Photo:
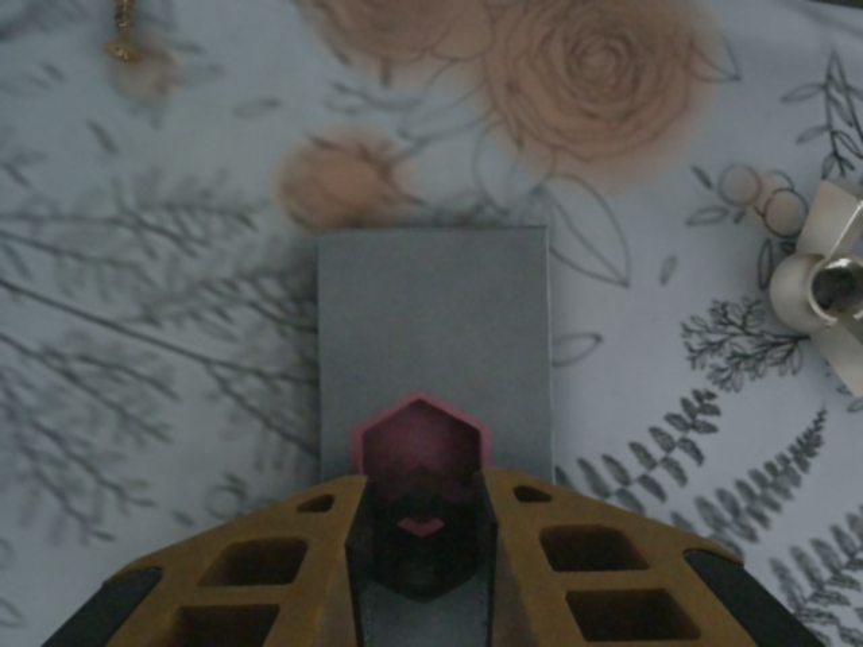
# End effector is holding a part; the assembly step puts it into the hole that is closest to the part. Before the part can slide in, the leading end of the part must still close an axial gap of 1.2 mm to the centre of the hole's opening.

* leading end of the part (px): (422,517)
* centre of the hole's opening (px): (420,467)
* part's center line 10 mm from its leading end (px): (421,546)
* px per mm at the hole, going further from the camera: 5.7
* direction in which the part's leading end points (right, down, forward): [-0.01, -0.11, 0.99]
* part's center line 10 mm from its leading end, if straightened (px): (421,538)
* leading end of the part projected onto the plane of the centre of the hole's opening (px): (422,515)

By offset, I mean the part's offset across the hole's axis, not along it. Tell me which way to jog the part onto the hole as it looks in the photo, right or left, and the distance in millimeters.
Left, 0.7 millimeters

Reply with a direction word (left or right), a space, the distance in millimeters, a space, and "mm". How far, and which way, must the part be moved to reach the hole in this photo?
left 0.7 mm

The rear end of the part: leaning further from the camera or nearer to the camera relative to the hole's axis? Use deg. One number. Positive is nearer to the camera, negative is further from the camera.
-7

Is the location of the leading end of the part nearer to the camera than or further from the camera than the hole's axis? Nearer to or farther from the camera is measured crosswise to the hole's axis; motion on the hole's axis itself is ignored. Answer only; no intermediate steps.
further

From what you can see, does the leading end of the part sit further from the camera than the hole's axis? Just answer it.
yes
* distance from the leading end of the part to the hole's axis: 8.4 mm
